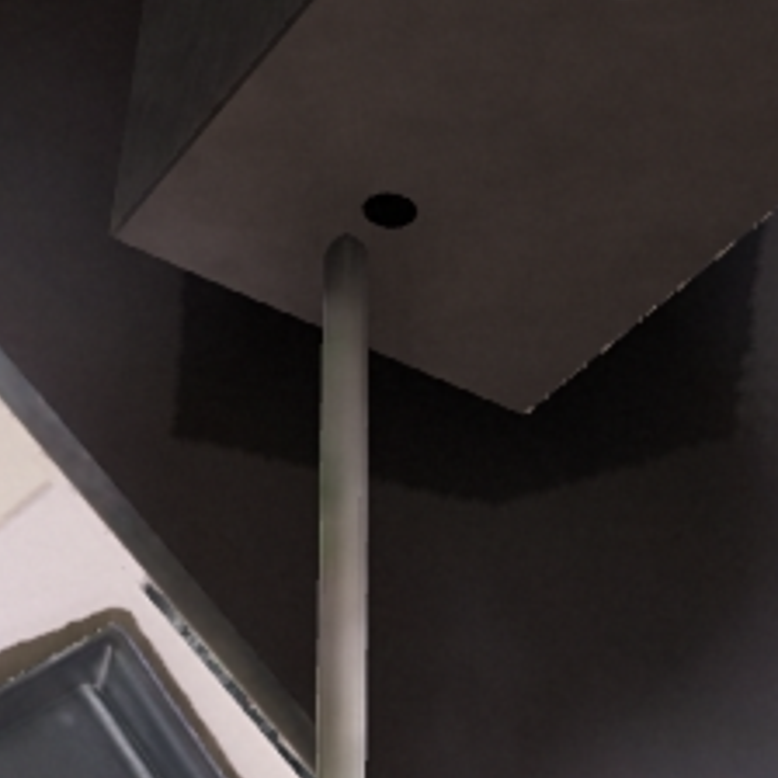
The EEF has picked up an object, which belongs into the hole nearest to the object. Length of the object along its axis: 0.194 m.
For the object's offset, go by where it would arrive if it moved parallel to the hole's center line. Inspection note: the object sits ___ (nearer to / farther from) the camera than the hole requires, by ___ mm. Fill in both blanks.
Nearer to, 1.6 mm
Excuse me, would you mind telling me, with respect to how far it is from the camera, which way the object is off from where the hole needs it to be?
Too near the camera
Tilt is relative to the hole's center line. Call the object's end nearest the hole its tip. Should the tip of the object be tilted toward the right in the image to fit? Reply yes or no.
yes
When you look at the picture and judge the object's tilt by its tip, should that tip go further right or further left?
The tip should go further right.
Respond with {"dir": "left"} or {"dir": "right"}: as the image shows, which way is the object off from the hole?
{"dir": "left"}
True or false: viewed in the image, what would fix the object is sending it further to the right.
True
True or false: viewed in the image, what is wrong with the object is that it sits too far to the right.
False
